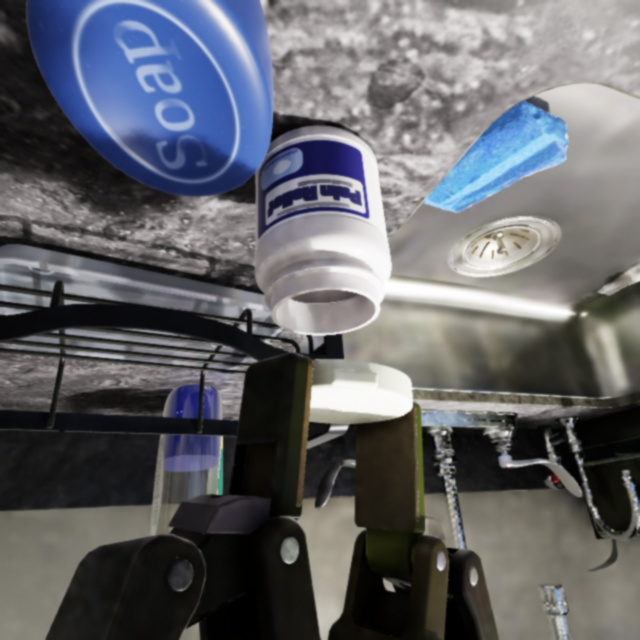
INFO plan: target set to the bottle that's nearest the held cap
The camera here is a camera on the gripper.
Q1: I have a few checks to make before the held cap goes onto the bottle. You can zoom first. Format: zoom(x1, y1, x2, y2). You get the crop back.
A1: zoom(230, 220, 480, 470)
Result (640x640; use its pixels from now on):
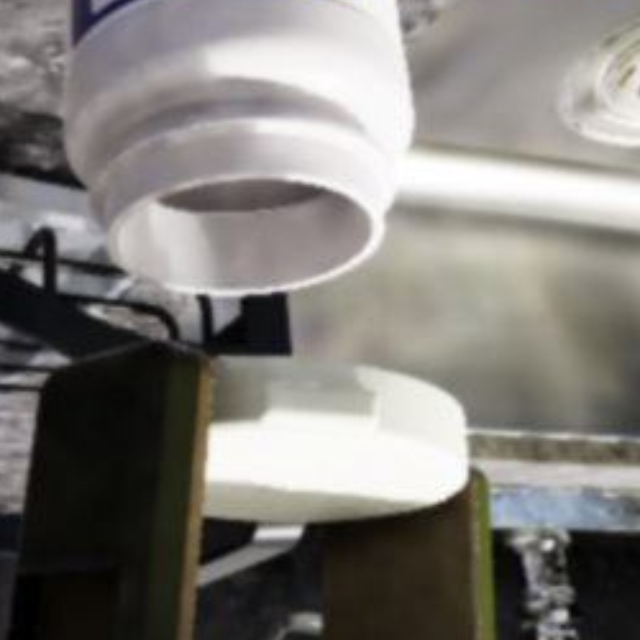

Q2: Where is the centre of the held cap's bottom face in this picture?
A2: (273, 417)

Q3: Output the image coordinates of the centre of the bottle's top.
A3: (245, 241)

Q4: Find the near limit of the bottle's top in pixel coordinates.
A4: (239, 173)

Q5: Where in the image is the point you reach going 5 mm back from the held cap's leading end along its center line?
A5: (273, 460)

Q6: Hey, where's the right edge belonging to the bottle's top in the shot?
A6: (385, 230)

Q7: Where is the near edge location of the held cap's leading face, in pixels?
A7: (270, 354)

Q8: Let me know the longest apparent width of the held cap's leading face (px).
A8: 376 px

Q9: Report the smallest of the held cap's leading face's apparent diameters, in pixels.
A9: 110 px

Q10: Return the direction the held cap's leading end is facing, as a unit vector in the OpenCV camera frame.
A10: [0.03, -0.91, 0.41]

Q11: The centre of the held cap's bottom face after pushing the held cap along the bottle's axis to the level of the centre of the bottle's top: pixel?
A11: (257, 206)

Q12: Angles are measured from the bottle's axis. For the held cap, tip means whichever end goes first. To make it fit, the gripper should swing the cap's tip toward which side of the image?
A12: Left

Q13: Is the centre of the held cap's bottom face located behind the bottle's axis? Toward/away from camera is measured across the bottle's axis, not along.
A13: No

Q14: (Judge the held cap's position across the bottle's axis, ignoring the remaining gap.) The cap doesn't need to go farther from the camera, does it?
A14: Yes, it does.

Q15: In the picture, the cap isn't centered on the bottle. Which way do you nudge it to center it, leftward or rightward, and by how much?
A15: Leftward, 1.9 mm

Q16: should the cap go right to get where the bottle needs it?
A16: no

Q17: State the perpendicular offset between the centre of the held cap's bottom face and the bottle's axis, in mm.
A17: 10.0 mm
